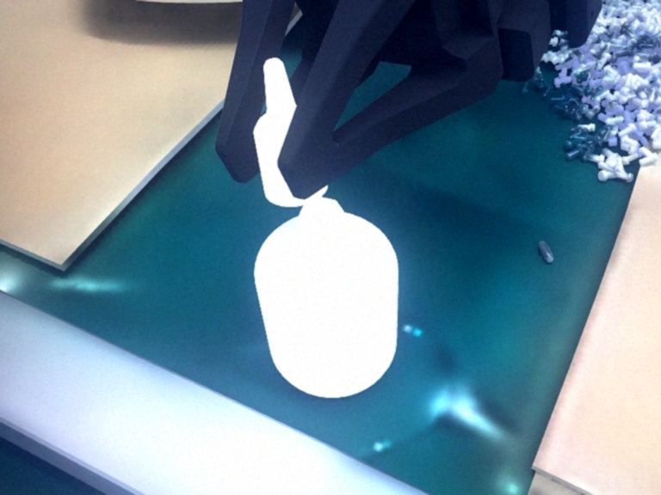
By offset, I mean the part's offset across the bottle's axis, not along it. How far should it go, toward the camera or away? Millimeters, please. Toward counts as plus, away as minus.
-5.8 mm

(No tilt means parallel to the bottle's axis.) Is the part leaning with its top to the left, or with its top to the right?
Top to the left

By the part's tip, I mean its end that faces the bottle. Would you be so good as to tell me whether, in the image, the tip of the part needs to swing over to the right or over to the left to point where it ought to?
It needs to swing 3° over to the left.

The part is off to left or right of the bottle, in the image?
Left

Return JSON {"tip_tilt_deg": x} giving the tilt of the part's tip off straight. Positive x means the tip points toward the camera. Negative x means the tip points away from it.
{"tip_tilt_deg": 14}
